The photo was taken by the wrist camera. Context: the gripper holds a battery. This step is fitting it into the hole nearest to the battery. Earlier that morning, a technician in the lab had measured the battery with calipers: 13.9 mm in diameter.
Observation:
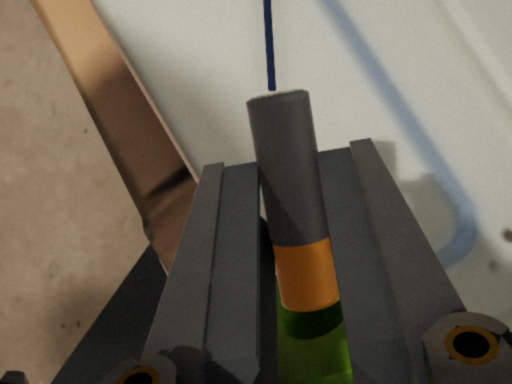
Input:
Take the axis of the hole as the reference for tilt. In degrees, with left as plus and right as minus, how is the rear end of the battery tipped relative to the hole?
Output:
-14°
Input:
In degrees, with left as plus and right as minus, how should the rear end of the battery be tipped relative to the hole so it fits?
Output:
+14°
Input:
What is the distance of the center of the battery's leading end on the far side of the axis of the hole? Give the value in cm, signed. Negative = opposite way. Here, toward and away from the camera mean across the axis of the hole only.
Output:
-0.04
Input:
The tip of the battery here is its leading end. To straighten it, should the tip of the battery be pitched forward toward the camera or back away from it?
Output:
The tip should be pitched back away from the camera.
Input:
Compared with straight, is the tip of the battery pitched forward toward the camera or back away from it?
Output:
The tip is pitched forward toward the camera.
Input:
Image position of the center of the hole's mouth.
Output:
(314, 313)
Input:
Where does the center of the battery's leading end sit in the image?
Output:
(312, 305)
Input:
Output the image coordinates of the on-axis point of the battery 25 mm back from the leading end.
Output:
(295, 204)
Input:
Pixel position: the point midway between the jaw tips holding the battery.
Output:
(294, 201)
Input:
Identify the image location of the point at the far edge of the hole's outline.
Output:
(305, 293)
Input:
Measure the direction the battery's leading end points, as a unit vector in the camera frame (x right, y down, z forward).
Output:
[0.18, 0.96, 0.21]
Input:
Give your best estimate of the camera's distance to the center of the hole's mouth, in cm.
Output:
14.0 cm
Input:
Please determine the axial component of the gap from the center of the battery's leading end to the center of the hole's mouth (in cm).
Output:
0.27
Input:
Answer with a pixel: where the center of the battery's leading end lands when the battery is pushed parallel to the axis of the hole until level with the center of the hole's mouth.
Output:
(316, 313)
